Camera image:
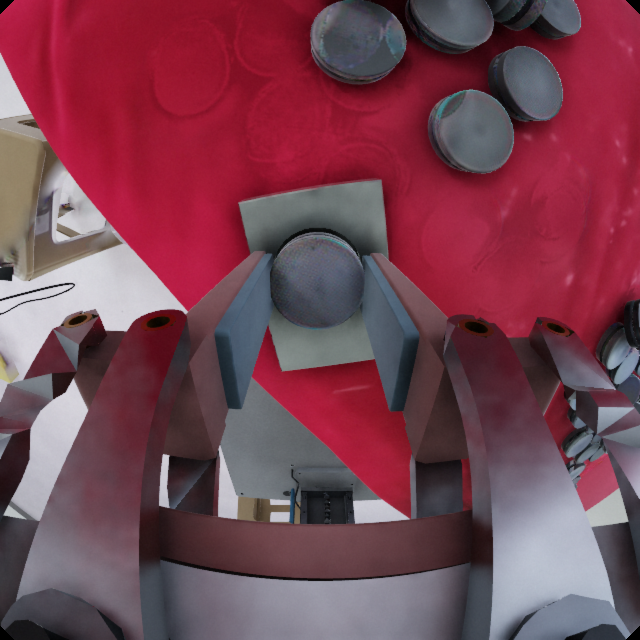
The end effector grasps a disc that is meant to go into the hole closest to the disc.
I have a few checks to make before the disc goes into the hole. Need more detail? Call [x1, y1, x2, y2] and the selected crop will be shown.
[230, 160, 410, 340]
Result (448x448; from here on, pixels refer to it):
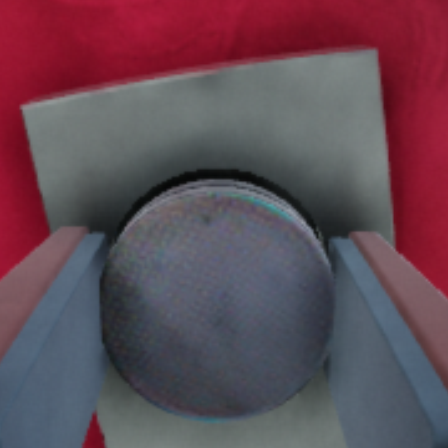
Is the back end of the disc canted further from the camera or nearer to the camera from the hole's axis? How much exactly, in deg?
6° nearer
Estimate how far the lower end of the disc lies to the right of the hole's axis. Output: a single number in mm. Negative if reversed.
0.0
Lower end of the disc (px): (217, 287)
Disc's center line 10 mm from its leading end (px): (217, 307)
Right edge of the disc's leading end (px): (327, 286)
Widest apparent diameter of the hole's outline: 221 px
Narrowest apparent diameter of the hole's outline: 205 px
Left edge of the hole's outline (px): (106, 280)
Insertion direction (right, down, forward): [-0.02, -0.49, 0.87]
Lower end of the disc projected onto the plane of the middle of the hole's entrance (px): (217, 280)
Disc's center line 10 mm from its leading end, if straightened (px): (218, 313)
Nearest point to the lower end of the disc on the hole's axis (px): (217, 283)
